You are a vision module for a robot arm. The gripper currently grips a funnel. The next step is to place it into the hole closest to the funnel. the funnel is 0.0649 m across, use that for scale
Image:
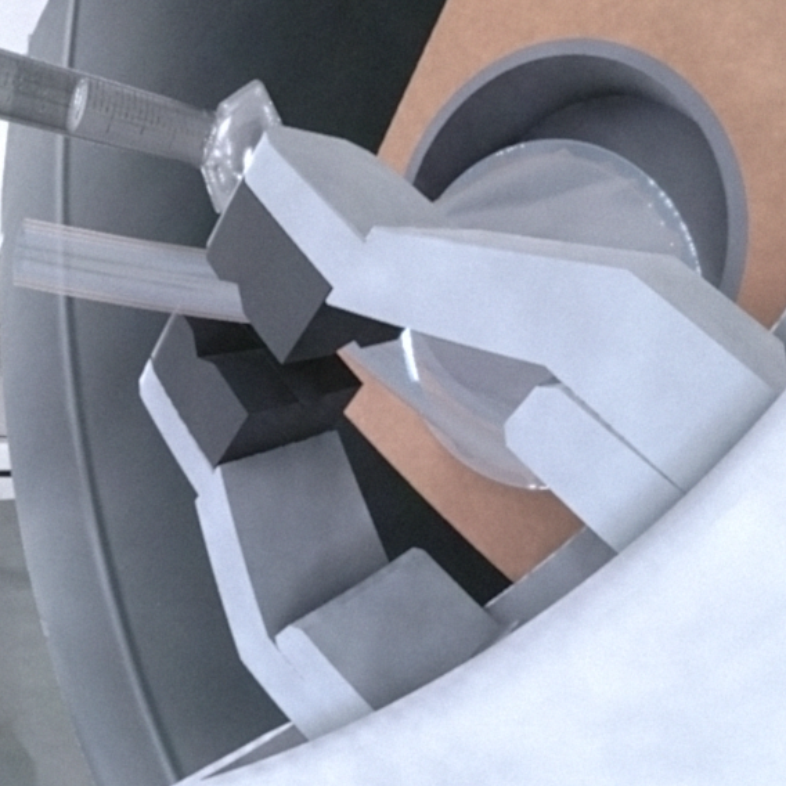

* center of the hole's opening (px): [542, 232]
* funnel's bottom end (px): [529, 313]
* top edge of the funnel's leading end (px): [547, 140]
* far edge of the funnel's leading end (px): [400, 294]
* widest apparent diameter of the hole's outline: 368 px
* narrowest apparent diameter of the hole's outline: 322 px
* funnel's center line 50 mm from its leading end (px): [310, 297]
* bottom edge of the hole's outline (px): [521, 416]
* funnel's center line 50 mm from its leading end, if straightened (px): [315, 314]
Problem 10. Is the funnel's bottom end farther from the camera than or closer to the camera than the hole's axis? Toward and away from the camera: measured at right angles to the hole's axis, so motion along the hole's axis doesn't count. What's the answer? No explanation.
closer
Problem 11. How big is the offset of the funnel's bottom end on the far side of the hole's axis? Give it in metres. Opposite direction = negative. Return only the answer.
-0.0010
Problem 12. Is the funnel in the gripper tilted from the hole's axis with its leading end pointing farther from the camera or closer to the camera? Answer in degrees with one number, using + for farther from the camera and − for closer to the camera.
-2
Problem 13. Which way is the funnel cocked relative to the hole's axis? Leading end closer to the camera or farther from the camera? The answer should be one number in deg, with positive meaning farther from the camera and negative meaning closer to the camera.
-2
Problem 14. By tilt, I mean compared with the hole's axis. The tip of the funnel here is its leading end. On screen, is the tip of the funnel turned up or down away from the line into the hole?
down
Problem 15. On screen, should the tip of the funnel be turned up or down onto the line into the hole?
up
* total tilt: 3 degrees
